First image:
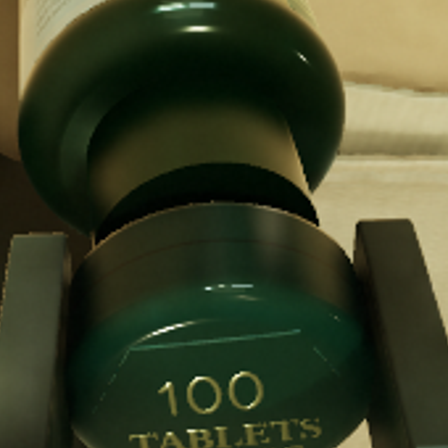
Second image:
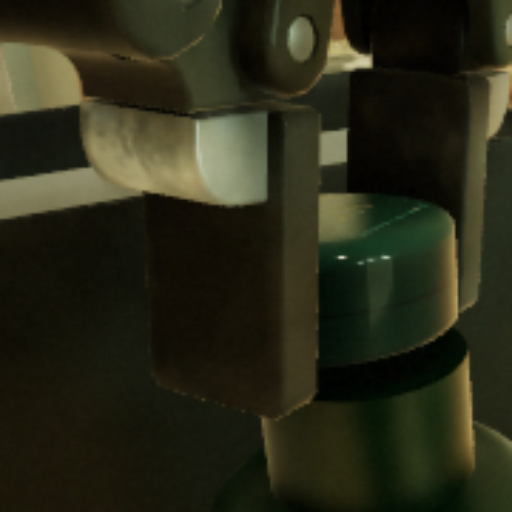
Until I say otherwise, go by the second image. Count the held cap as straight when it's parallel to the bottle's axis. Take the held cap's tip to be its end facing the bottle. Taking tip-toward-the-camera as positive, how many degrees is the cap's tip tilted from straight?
5 degrees
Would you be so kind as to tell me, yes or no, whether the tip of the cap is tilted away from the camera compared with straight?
No
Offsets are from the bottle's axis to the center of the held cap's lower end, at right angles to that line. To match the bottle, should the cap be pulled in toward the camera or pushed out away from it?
Pulled in
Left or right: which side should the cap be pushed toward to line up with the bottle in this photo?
right
